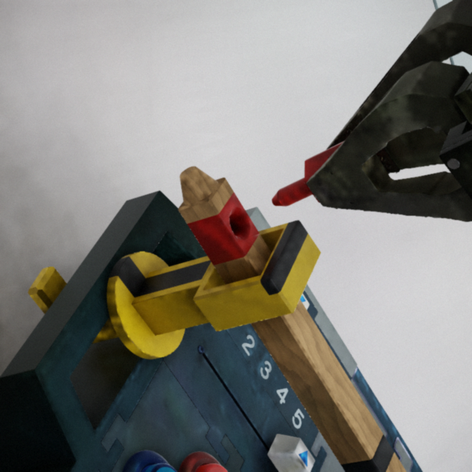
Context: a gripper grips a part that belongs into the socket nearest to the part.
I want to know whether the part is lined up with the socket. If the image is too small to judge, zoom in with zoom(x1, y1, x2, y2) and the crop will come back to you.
zoom(210, 120, 340, 250)
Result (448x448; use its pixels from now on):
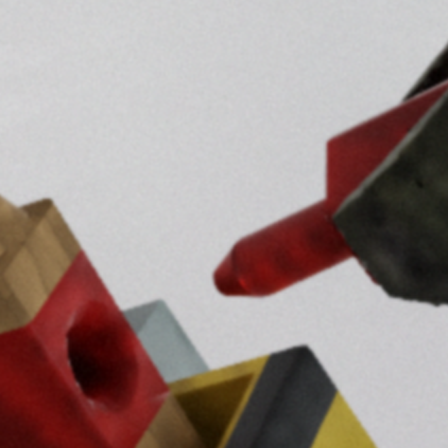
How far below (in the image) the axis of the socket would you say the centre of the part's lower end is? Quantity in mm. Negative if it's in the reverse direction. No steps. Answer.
-4.0
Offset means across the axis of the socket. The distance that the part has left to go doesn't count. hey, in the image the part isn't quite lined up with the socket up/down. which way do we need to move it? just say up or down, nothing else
down
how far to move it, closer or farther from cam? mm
closer, 4.7 mm
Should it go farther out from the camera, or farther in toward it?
Farther in toward the camera, 4.7 mm.
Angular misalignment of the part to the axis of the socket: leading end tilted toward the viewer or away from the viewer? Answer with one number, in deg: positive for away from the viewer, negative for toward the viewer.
+3
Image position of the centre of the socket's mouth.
(102, 356)
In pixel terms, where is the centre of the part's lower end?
(221, 283)
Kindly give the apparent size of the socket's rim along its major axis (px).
104
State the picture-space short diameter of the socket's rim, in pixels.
59
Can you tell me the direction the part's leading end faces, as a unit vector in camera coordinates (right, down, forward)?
[-0.71, 0.33, 0.62]
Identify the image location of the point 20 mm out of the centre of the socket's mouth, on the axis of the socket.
(250, 313)
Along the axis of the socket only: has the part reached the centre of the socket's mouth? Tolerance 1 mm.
No
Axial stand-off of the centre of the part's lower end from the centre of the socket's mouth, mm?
14.5 mm
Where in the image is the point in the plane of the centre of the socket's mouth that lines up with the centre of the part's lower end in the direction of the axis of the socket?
(115, 314)
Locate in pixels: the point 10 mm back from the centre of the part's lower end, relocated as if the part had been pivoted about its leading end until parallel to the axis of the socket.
(295, 260)
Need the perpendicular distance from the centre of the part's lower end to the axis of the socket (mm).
6.2
